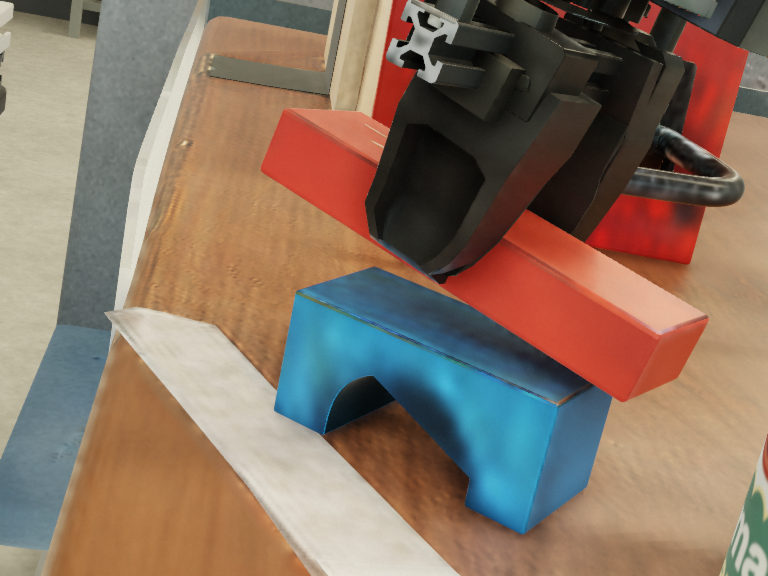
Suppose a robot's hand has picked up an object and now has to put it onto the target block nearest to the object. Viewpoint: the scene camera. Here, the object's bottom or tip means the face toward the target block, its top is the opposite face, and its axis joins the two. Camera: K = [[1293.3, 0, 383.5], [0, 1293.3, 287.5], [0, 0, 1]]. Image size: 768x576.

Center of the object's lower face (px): (461, 273)
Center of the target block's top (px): (457, 327)
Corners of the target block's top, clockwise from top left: (292, 289), (374, 264), (624, 367), (559, 406)
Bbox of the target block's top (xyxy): [292, 264, 624, 406]
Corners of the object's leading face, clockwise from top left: (256, 170), (335, 169), (677, 380), (623, 405)
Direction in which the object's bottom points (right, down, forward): [-0.39, 0.86, 0.33]
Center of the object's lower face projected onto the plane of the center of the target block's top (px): (451, 318)
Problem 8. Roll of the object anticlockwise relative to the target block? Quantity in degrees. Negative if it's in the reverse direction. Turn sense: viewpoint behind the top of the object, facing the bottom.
-1
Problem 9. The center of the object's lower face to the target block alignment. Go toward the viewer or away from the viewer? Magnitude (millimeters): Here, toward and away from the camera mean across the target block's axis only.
4 mm toward
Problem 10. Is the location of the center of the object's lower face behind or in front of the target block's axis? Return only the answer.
Behind
